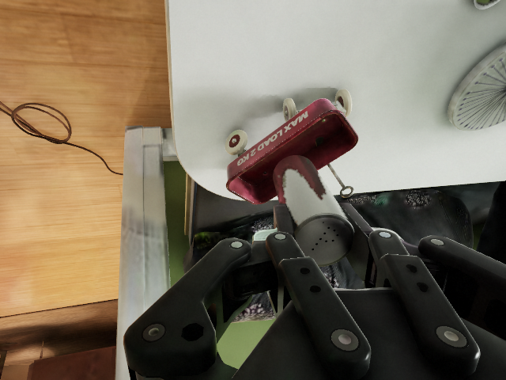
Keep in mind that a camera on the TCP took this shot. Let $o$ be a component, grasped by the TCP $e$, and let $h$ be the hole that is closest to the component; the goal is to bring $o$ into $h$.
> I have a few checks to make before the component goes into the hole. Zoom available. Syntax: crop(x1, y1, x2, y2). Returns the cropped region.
crop(150, 80, 400, 330)
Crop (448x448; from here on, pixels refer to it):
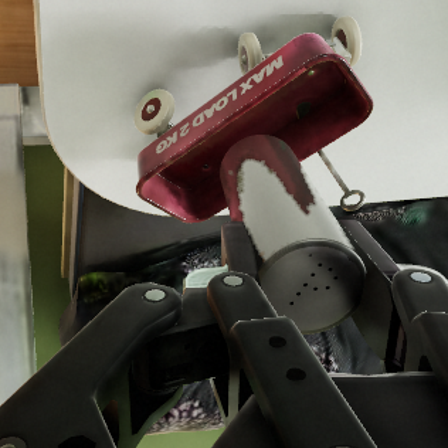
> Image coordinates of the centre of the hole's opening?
(252, 152)
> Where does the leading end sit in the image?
(258, 170)
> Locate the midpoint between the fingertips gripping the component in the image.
(287, 246)
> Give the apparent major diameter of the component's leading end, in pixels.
78
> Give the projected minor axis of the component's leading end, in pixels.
69
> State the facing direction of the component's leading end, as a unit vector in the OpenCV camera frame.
[-0.05, -0.44, 0.90]
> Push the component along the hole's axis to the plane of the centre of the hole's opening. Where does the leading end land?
(249, 149)
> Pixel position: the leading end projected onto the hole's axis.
(261, 172)
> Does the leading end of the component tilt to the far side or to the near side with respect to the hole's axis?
Far side
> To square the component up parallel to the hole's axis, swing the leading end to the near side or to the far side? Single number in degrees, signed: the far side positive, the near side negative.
-29
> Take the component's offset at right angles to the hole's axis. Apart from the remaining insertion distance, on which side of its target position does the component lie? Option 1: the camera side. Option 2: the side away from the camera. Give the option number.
1
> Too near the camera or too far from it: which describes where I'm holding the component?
Too near the camera.
